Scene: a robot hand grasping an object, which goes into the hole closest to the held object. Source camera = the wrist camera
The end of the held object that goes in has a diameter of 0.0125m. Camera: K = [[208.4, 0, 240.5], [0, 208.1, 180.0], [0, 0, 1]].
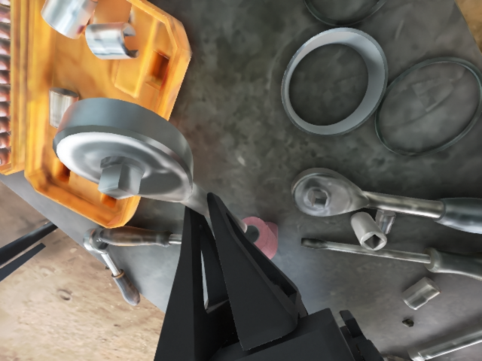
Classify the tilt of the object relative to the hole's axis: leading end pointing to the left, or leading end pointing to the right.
left
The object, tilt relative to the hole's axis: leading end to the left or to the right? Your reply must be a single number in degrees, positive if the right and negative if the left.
-2
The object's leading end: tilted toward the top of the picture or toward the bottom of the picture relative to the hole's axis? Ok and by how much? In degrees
up, 7°
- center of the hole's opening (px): (249,234)
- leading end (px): (241,228)
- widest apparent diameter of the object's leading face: 14 px
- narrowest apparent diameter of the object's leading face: 12 px
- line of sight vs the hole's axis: 26°
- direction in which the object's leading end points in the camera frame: [0.33, 0.41, 0.85]
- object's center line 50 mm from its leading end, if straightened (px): (217,206)
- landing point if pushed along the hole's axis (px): (246,233)
